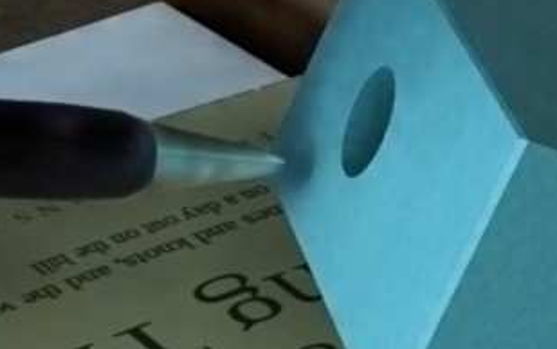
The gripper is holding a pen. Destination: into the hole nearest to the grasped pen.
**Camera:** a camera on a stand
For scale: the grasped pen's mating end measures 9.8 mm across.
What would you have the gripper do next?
Swing the pen's tail end 15° up in the image and 3° farther from the camera, pivoting on its leading end. Move the pen 7 mm up in the image and 10 mm closer to the camera. Then slide it straight in.
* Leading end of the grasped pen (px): (287, 164)
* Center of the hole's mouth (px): (368, 121)
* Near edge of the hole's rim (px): (387, 127)
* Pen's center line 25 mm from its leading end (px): (48, 152)
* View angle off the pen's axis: 69°
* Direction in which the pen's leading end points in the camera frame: [0.93, 0.04, 0.35]
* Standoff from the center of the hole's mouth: 3 mm
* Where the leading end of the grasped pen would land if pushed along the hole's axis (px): (313, 173)
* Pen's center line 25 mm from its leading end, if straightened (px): (58, 86)
